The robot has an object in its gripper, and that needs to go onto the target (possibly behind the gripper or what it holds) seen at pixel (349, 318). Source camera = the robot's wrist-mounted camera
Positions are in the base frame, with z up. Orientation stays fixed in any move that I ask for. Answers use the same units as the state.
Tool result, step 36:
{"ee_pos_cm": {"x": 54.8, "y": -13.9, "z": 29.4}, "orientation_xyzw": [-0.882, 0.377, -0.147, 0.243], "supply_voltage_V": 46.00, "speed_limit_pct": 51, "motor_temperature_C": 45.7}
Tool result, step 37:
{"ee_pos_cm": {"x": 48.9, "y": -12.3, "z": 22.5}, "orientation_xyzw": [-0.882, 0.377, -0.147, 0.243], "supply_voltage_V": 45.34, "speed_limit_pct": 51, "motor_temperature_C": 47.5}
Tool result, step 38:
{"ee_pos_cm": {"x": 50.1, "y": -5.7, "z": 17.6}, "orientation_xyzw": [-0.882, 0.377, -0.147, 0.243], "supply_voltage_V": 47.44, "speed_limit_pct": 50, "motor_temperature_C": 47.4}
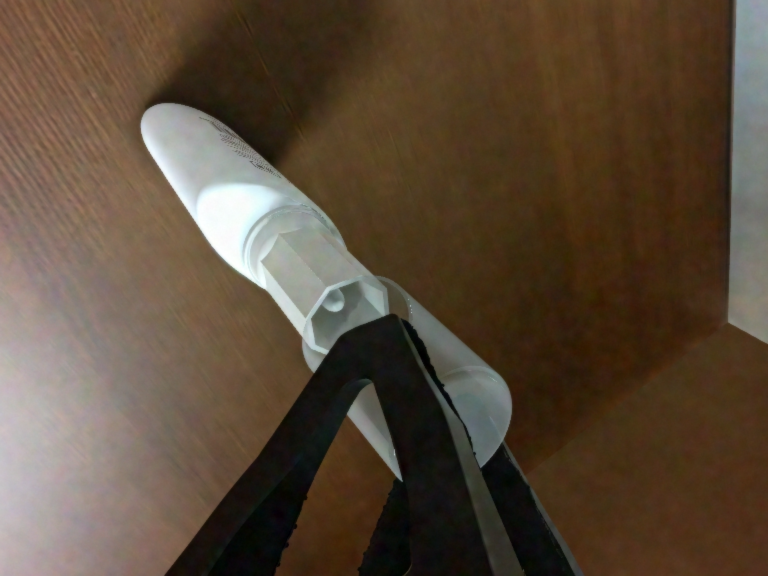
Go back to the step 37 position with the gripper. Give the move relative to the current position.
{"x": -1.2, "y": -6.6, "z": 4.9}
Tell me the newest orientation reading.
[-0.882, 0.377, -0.147, 0.243]
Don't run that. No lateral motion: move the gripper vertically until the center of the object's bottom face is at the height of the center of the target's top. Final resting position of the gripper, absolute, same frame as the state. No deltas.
{"x": 50.1, "y": -5.7, "z": 16.8}
